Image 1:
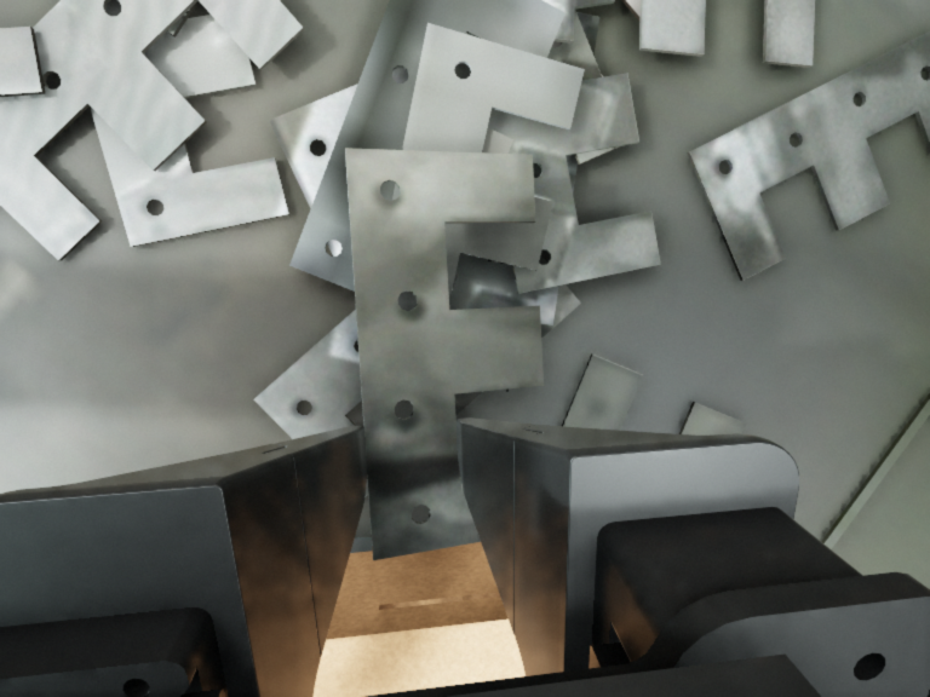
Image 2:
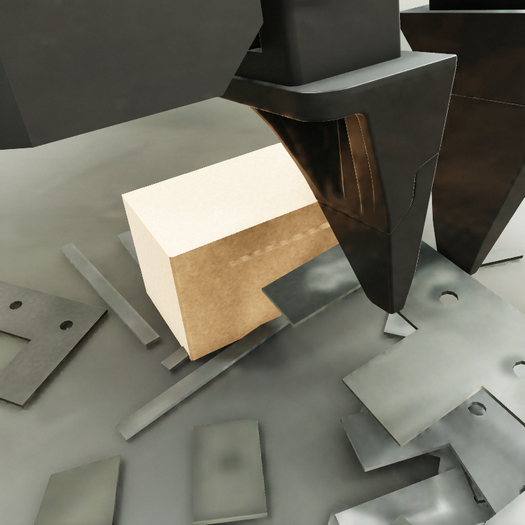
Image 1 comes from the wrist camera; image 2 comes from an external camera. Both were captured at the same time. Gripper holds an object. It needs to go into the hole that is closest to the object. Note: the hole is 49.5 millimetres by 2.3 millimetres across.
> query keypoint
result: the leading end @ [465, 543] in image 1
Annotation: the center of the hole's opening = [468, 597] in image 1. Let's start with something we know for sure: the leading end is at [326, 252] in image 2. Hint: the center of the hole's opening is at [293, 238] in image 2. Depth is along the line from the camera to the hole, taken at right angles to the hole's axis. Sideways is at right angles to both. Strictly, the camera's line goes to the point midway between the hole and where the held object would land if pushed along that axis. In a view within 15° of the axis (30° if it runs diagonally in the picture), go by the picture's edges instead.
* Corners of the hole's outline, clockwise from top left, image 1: [379, 604], [553, 586], [555, 590], [379, 609]
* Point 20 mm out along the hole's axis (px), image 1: [465, 529]
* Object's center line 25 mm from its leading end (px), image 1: [460, 450]
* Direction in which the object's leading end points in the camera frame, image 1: [0.06, 1.00, 0.05]
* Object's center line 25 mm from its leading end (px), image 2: [378, 298]
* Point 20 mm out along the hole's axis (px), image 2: [327, 269]
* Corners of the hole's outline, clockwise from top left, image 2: [229, 261], [351, 212], [351, 217], [230, 267]
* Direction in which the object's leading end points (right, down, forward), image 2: [-0.51, -0.54, 0.67]
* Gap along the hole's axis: 18.8 mm
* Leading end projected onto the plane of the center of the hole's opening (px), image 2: [294, 224]
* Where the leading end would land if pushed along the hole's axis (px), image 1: [468, 610]
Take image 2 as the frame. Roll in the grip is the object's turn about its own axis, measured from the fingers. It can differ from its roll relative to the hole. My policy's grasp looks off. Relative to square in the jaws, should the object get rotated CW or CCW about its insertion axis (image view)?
CW
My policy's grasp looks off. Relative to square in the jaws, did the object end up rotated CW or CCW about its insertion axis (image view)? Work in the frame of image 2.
CCW
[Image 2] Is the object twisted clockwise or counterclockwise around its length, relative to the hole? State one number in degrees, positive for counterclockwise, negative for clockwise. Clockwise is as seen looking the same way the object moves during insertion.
+9
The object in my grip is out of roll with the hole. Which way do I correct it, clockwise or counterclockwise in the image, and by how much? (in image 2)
Clockwise, by 9°.
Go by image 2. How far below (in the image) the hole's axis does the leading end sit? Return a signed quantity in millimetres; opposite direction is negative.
-4.0
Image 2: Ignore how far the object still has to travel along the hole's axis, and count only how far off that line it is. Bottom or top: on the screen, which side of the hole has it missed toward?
top
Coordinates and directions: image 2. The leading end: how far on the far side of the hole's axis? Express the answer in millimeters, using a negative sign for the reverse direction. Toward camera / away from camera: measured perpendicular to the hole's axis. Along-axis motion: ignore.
-4.4
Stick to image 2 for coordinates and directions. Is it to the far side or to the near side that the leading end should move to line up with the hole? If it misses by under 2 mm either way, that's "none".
Far side
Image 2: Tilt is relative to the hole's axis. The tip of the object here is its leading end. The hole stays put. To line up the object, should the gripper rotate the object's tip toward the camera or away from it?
Rotate the tip 2° away from the camera.
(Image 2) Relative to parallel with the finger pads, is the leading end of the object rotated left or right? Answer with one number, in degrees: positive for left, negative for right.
0
